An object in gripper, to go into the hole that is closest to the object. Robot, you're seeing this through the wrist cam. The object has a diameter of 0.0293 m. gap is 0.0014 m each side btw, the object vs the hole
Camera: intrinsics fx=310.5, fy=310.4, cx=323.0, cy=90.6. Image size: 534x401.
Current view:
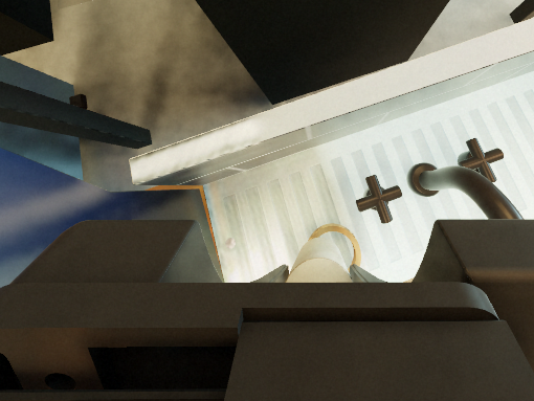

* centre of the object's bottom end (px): [319, 261]
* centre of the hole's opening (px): [333, 256]
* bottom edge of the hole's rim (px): [333, 282]
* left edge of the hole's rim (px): [310, 256]
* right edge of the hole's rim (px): [355, 256]
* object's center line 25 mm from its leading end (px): [319, 269]
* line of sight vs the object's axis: 8.4°
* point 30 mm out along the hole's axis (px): [335, 266]
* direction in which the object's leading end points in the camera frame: [-0.01, 0.35, 0.94]
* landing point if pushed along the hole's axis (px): [319, 255]
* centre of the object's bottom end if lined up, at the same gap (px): [334, 263]
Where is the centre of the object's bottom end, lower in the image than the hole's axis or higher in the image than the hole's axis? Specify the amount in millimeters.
0.7 mm higher
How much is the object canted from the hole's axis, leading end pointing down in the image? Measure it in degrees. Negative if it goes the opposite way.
3.4
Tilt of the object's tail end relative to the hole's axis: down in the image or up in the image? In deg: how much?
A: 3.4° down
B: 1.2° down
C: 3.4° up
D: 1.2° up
C
